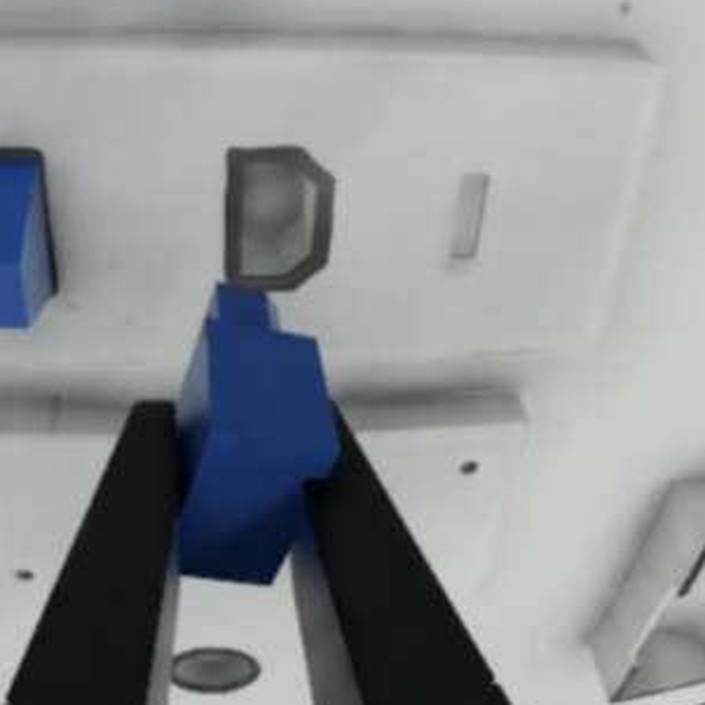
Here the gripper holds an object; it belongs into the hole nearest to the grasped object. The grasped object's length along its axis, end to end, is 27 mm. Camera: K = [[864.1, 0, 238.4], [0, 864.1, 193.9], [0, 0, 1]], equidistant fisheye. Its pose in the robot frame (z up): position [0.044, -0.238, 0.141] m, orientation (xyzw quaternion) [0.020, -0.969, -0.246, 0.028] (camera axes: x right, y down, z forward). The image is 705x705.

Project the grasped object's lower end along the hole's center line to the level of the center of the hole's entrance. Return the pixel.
x=224, y=245
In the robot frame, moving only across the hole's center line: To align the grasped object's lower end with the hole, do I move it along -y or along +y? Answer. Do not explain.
-y
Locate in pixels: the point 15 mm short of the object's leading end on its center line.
x=236, y=431
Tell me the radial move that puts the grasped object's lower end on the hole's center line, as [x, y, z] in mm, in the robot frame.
[-7.3, -3.8, 0.0]
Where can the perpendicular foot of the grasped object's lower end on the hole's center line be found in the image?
x=294, y=318
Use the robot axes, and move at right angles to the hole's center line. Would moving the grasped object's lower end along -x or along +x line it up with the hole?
-x
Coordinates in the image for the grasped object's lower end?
x=229, y=343
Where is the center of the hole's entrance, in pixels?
x=278, y=223
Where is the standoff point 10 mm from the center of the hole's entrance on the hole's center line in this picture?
x=284, y=262
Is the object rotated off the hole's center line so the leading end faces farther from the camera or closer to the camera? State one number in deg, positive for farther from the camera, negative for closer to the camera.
0.0
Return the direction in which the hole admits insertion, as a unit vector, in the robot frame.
[0.00, 0.00, -1.00]
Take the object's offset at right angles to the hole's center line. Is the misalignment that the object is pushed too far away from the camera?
Yes
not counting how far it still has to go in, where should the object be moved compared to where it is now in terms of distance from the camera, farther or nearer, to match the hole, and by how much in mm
nearer, 2.7 mm
